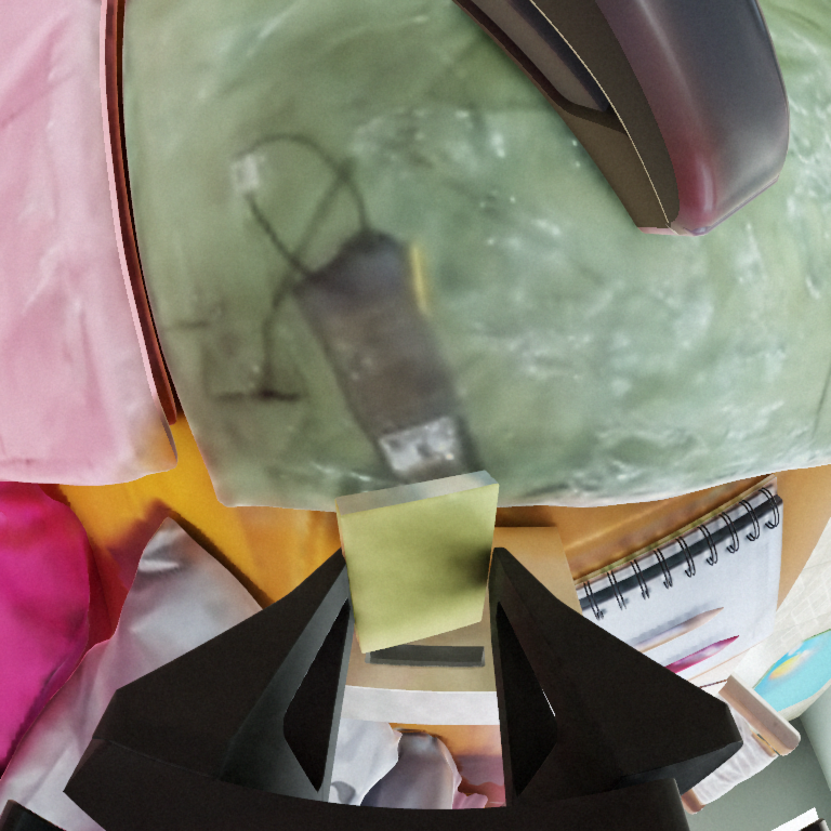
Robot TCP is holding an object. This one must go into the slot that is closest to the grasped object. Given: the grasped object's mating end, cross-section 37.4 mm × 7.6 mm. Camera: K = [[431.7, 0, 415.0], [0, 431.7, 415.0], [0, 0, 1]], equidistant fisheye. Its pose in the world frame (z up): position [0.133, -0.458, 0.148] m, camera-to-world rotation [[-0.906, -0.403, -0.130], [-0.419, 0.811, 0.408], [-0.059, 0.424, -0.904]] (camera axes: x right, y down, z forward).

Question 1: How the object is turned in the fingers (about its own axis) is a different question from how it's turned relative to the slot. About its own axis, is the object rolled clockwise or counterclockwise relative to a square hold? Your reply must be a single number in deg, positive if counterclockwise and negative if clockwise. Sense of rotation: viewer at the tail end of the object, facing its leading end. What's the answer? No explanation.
21

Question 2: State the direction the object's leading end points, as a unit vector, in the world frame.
[-0.42, 0.91, 0.03]

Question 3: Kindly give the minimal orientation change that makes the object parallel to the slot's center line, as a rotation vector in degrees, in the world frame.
[-1, -1, 0]

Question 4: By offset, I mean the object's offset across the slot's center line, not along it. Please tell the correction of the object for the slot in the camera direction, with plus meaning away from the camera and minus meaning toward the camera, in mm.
+0.8 mm

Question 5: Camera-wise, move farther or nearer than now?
Farther

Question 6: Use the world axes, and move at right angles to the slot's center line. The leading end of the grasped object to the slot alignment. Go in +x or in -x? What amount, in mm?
-x, 1.4 mm

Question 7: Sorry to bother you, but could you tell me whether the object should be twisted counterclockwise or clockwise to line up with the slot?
Clockwise

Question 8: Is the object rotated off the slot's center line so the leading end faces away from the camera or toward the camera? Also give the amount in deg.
Toward, 1 deg

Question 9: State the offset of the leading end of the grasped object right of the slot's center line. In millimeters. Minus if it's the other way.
-1.6

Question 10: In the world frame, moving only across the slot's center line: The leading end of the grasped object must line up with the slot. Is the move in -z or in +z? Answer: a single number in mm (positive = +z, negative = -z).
-0.9
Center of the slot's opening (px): (425, 656)
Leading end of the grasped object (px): (419, 630)
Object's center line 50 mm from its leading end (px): (420, 494)
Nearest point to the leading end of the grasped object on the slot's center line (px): (425, 628)
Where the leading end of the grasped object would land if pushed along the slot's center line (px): (420, 658)
